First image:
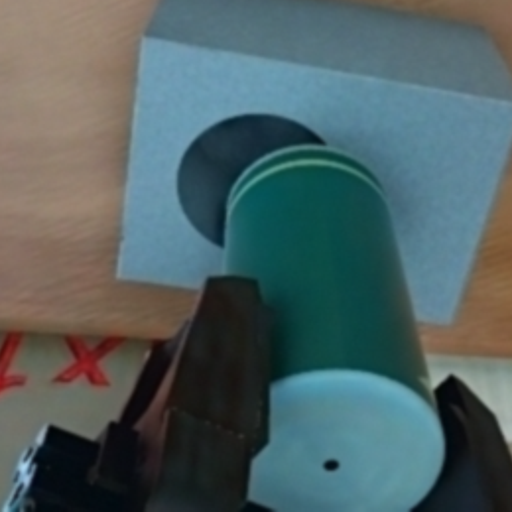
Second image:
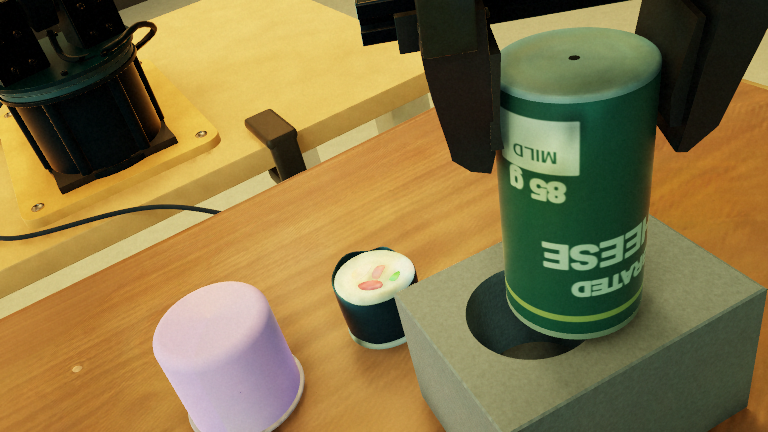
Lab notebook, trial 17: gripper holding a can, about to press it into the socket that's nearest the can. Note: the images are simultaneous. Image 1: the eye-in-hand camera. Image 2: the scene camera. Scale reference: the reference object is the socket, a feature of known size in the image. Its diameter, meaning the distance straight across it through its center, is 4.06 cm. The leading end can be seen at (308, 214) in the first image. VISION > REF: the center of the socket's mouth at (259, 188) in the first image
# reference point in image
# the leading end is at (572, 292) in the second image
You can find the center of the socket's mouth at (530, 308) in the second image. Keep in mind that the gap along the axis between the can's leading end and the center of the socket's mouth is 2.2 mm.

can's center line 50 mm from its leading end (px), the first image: (319, 353)
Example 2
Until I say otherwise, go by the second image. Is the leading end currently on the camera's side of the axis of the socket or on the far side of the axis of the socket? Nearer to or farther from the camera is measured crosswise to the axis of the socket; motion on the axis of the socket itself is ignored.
far side
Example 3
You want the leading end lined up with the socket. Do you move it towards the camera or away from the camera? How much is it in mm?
towards, 4 mm
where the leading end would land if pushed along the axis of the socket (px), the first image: (308, 209)
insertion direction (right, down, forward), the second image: [0.21, 0.79, 0.58]
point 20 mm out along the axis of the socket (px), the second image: (525, 260)
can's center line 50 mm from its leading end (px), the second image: (572, 154)
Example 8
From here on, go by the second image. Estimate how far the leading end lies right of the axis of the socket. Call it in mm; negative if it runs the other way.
13
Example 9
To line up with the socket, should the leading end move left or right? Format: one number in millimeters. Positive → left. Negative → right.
13
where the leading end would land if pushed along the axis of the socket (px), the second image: (572, 297)
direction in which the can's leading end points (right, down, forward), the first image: [-0.07, -0.49, 0.87]
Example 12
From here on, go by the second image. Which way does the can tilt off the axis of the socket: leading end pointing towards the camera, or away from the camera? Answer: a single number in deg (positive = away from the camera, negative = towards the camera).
-1
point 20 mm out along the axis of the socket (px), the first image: (255, 233)
